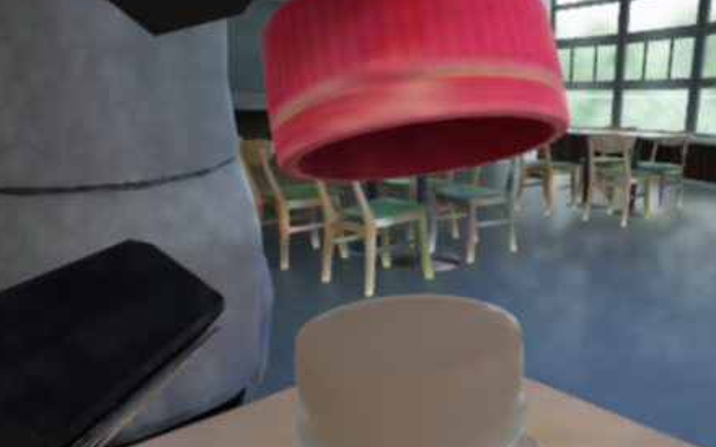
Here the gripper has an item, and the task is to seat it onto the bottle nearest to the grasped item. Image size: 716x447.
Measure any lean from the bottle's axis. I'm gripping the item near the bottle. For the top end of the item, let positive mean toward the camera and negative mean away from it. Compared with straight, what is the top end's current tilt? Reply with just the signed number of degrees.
-15.5
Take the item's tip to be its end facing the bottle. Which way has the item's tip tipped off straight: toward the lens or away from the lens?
Toward the lens, by 15.5°.
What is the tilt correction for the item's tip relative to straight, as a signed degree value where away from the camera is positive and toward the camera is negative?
+15.5°
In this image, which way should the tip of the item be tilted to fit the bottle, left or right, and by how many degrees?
Left, 7.8 degrees
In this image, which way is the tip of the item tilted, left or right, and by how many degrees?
Right, 7.8 degrees
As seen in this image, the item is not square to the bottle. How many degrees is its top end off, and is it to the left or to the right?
7.8 degrees, to the left
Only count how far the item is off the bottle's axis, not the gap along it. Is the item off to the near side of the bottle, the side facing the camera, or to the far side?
near
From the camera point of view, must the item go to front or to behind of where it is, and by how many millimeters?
To behind, 5 mm
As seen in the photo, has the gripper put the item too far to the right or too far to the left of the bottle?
It has put it too far to the right.
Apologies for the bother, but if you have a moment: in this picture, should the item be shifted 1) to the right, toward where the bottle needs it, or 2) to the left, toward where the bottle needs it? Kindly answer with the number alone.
2
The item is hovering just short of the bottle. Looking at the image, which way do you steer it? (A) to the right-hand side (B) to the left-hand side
B
